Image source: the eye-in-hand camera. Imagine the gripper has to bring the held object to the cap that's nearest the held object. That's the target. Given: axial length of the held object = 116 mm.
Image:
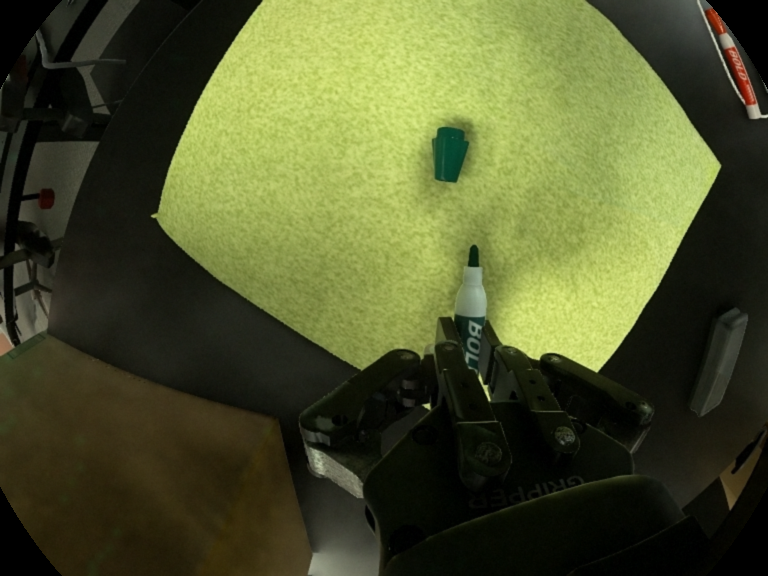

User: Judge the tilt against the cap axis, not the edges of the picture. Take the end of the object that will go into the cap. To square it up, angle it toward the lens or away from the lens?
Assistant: Toward the lens
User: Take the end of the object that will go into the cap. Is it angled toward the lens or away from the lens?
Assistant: Away from the lens
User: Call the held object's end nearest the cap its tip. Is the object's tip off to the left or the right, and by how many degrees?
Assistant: The left, 7°
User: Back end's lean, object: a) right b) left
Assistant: a
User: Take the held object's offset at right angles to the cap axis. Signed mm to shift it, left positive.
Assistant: 20.0 mm
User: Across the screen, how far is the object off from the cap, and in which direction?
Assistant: 20.0 mm to the right
